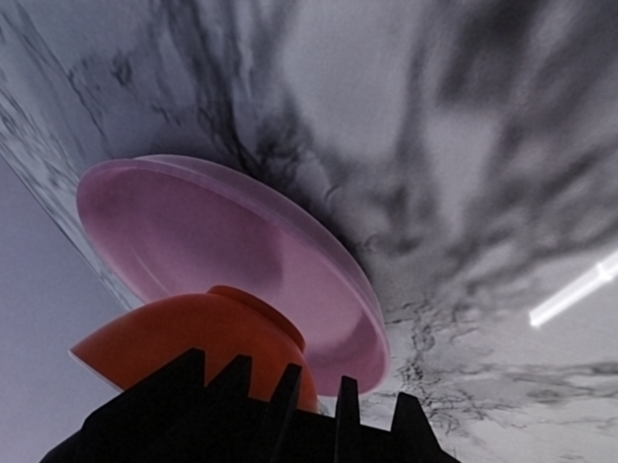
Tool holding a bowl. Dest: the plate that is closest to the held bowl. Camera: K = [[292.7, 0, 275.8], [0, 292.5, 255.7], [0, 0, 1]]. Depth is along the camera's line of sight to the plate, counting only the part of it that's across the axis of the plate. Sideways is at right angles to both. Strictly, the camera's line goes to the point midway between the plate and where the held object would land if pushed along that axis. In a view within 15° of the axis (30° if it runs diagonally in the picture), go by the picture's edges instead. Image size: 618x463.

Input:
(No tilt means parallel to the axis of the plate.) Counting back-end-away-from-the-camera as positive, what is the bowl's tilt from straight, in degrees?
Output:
3 degrees
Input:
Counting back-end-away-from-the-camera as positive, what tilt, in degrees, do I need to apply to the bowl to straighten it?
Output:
-3 degrees
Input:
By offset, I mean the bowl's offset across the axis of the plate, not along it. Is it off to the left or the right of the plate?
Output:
right
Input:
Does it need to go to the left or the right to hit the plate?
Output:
left
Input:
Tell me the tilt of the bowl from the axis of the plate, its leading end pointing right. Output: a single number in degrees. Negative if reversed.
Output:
1
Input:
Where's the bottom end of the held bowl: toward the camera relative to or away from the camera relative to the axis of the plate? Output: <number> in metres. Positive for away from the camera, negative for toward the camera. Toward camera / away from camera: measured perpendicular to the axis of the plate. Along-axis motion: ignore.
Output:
-0.0255
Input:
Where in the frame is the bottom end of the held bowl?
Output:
[254, 321]
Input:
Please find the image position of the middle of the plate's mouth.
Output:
[218, 311]
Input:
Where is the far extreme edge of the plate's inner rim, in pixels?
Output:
[202, 347]
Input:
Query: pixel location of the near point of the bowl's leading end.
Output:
[269, 304]
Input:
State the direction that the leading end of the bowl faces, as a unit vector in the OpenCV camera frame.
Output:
[0.47, -0.71, 0.53]
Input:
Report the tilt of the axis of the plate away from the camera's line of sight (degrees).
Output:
70
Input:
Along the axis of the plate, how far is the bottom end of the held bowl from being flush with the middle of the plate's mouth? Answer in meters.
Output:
0.0036 m
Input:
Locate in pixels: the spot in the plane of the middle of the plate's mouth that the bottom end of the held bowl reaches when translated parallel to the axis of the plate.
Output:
[258, 316]
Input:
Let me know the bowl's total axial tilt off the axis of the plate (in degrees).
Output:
3
